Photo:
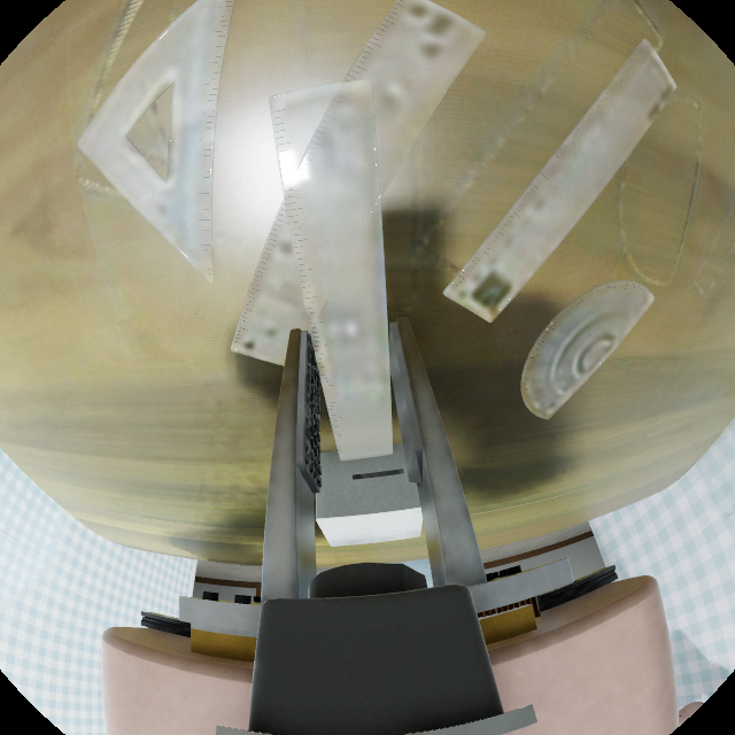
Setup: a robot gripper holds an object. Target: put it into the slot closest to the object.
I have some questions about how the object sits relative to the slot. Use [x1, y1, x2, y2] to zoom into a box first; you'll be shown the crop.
[250, 280, 520, 550]
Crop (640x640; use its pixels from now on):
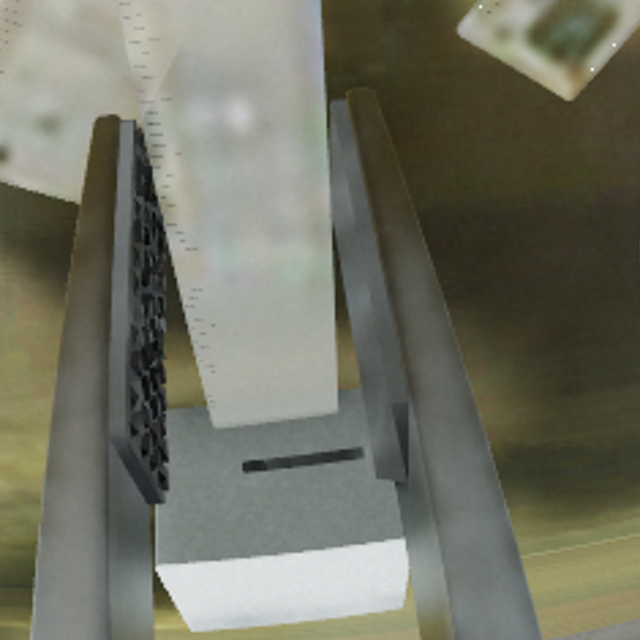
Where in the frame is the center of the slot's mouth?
(303, 460)
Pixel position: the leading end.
(275, 420)
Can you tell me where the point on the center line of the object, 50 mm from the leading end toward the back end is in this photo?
(252, 259)
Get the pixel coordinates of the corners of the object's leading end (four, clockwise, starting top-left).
(215, 423), (334, 410), (335, 416), (215, 429)
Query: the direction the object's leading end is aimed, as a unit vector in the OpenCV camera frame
[0.08, 0.76, 0.65]
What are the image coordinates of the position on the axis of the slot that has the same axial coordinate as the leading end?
(298, 417)
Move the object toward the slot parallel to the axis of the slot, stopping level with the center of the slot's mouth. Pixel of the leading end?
(282, 463)
